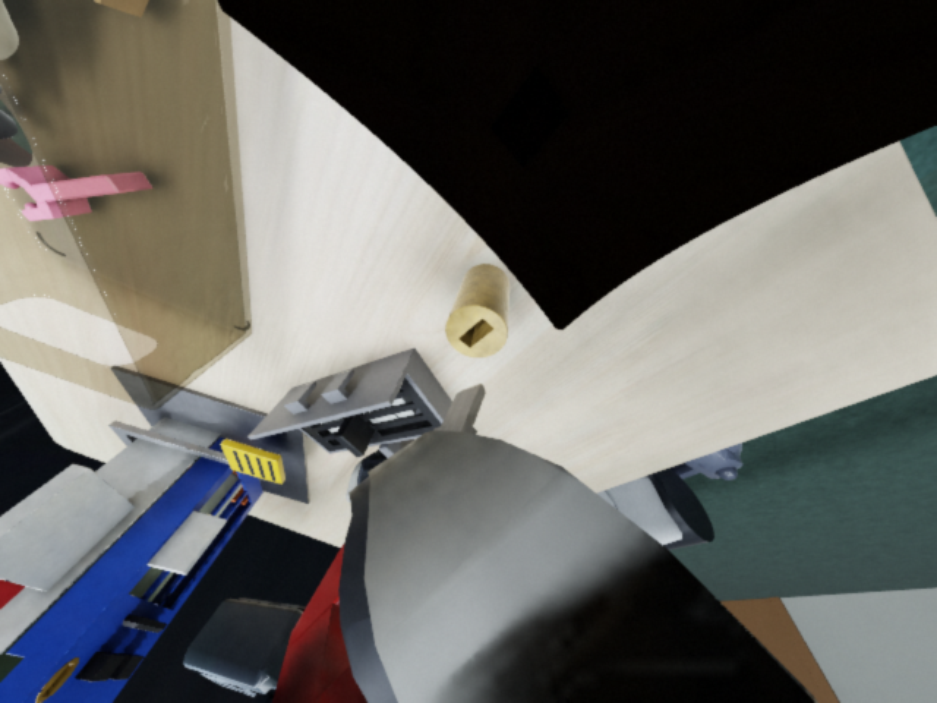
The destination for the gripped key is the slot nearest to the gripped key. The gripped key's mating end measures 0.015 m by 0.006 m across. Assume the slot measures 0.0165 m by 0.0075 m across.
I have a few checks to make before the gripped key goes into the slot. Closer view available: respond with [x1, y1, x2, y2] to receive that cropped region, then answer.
[390, 270, 580, 460]
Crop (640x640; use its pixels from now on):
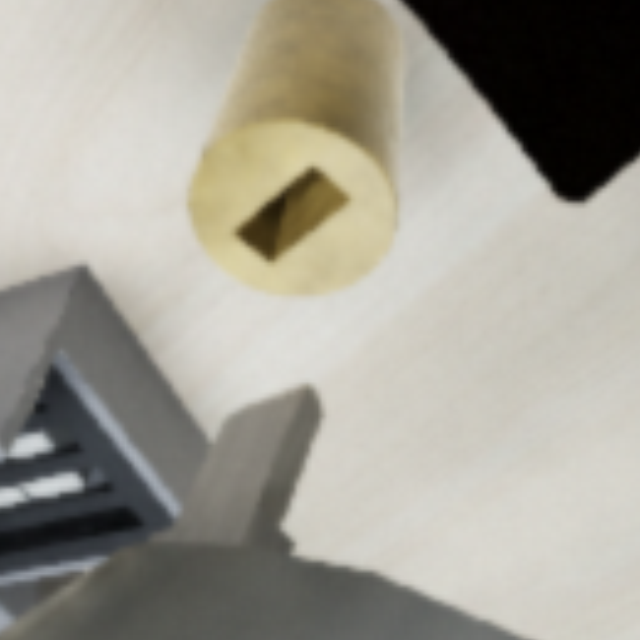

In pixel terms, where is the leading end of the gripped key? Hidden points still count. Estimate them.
(281, 397)

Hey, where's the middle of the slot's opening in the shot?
(290, 216)

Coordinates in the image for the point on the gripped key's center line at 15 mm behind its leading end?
(236, 500)

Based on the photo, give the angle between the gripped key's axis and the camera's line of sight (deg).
48.2°

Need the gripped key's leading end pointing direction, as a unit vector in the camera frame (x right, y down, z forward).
[0.31, -0.59, 0.75]

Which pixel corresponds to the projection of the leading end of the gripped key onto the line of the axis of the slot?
(257, 377)

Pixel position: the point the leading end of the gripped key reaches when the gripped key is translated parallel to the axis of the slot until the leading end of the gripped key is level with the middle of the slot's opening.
(309, 234)

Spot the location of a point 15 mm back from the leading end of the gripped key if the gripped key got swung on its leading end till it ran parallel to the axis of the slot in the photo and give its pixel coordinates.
(262, 504)

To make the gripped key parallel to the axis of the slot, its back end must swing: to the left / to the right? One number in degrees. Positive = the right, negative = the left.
10.0

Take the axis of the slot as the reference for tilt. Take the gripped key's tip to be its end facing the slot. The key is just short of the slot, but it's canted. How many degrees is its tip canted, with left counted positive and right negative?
-10.0°

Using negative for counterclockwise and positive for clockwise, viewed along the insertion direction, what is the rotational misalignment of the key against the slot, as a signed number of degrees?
+8.1°

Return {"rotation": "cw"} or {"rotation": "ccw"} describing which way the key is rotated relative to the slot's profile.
{"rotation": "cw"}

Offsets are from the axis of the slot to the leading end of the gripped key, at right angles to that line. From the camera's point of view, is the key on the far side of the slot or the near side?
The far side

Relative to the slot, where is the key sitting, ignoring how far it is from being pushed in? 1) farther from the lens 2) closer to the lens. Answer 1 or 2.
1
